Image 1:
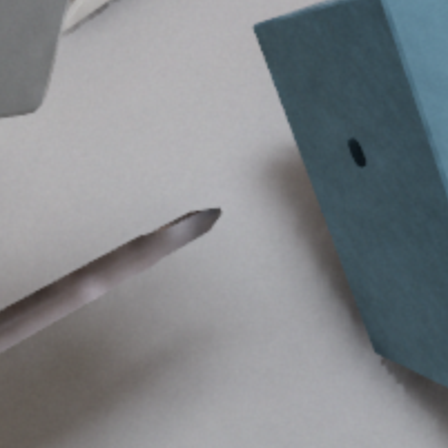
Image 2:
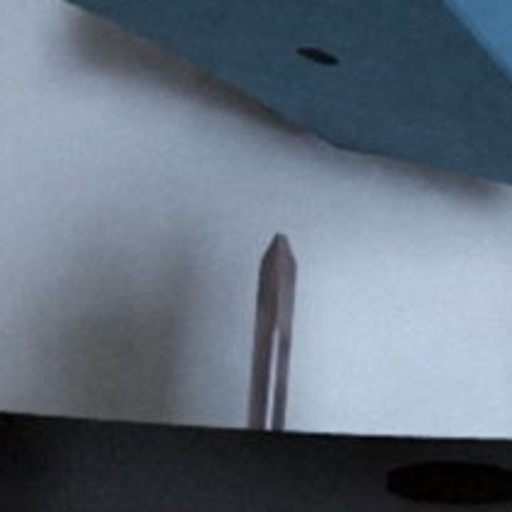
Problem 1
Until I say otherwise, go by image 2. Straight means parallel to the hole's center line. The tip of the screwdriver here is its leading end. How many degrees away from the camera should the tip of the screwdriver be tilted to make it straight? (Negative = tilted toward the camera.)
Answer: -8°

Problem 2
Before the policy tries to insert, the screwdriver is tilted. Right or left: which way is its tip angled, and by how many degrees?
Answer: Left, 13 degrees

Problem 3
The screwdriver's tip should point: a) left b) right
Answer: b

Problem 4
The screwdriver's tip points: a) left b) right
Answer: a

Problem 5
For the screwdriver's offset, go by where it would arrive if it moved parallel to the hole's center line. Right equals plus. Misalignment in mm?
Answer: 3.3 mm

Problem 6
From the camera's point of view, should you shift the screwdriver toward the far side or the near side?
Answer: The far side
